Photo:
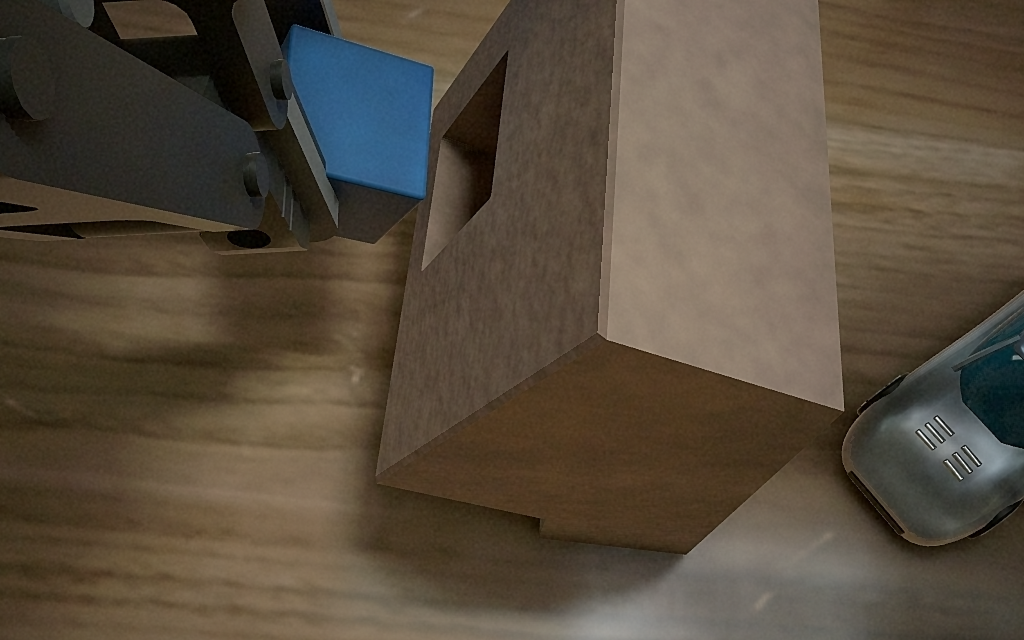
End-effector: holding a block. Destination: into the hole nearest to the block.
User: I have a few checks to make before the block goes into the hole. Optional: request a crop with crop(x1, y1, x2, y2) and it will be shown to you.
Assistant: crop(290, 0, 690, 400)
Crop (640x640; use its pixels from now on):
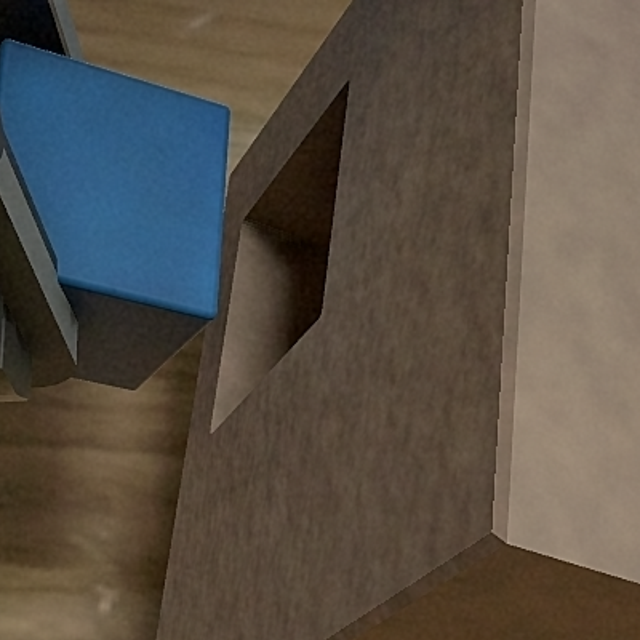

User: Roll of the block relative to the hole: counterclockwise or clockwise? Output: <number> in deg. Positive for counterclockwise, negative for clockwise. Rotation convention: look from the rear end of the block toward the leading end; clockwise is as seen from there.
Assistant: -6.3

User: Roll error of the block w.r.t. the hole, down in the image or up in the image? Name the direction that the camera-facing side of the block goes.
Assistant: down

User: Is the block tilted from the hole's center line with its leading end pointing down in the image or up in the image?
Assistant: up

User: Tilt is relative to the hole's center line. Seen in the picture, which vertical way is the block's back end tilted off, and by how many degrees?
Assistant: Down, 4.9°

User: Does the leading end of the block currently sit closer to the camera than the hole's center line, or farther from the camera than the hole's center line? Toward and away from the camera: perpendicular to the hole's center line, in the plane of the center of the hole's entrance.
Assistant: farther

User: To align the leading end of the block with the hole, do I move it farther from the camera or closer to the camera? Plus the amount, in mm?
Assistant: closer, 12 mm

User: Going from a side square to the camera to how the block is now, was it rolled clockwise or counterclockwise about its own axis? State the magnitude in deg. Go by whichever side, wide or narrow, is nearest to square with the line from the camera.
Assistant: counterclockwise, 27.3°

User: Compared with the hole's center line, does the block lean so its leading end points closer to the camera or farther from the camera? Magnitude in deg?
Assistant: farther, 5.0°
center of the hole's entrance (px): (277, 262)
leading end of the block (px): (182, 255)
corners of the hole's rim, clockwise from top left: (350, 76), (321, 315), (209, 435), (242, 220)
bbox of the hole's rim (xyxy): [209, 76, 350, 435]
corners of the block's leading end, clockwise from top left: (232, 104), (218, 318), (136, 393), (152, 201)
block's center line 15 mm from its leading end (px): (53, 222)
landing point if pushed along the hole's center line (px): (242, 276)
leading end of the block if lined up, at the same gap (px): (213, 240)
